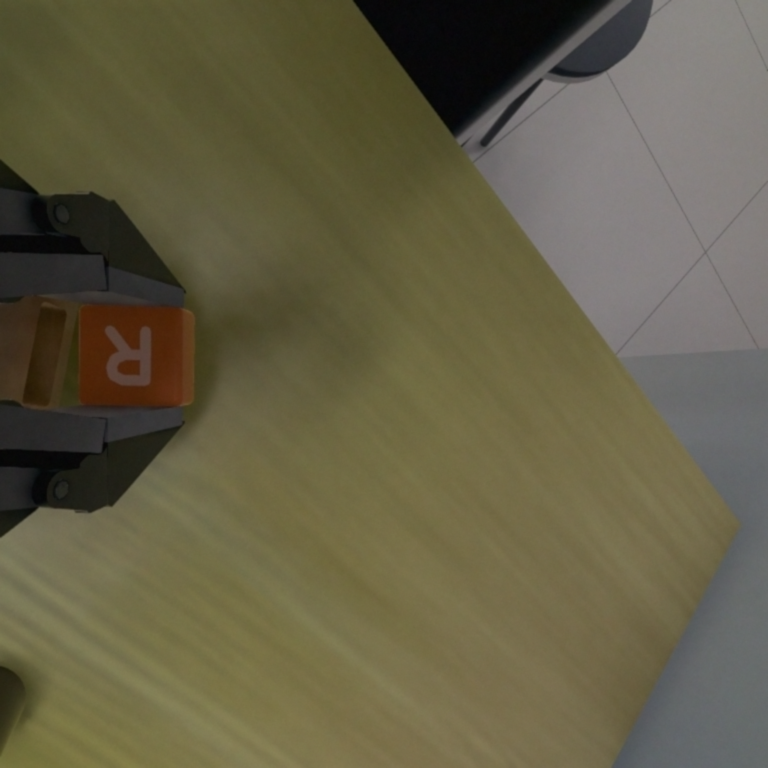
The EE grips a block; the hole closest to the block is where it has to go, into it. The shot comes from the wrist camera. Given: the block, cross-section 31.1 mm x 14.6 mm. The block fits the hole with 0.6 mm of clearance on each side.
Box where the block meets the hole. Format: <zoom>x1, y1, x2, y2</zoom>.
<zoom>0, 280, 250, 530</zoom>
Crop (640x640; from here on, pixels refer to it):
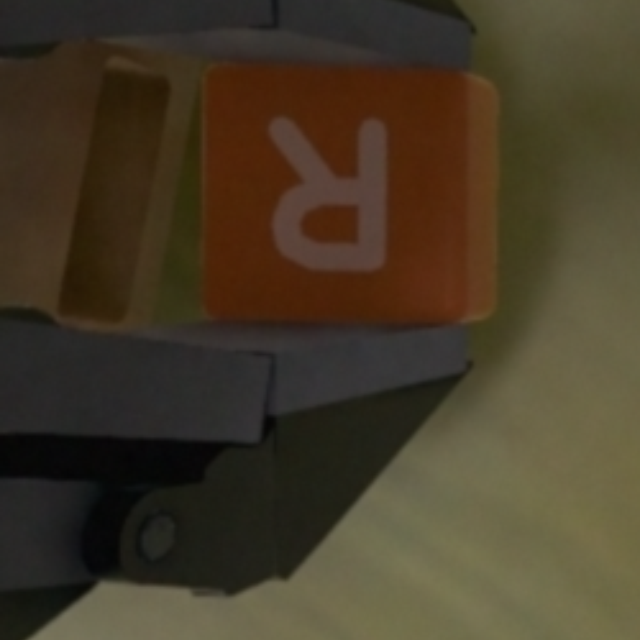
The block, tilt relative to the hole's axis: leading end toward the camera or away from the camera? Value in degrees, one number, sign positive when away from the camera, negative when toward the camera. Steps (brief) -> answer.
If it were straight, the block would be seen about 66° from end-on
It's seen about 63° from end-on
Its back end leans 66 - 63 = 3° toward the camera, so its leading end points away from the camera
Final answer: 3
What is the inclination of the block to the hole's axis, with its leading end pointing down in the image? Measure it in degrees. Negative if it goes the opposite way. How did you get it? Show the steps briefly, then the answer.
Leading end at [227, 194]
30 mm back along its center line: [474, 198]
If it were straight, that would be at [476, 232]
The difference has a component of 33.0 px up in the image
At about 7.93 px/mm, that's 33.0 / 7.93 = 4.2 mm
Its back end leans asin(4.2 / 30) = 8° that way, so its leading end points down in the image
Final answer: 8
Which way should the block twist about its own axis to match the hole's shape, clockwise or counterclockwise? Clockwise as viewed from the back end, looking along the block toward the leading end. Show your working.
Across its leading end, its midline runs from [226, 318] to [227, 69]
Matched to the hole, that would run from [221, 318] to [232, 71]
So it's rolled about 4° counterclockwise
Final answer: clockwise
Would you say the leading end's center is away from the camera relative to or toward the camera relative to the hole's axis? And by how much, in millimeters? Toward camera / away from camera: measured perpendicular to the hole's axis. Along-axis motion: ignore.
toward, 0.5 mm
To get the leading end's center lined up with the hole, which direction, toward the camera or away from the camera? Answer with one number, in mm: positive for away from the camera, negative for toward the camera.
0.5
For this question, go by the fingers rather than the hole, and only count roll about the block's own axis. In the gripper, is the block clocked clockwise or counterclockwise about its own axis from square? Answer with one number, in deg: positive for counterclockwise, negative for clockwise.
-1
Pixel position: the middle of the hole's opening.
[116, 194]
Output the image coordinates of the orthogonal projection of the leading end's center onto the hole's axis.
[226, 210]
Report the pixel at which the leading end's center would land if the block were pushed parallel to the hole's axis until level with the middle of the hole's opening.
[117, 177]
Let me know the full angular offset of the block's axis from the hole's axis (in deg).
9 deg
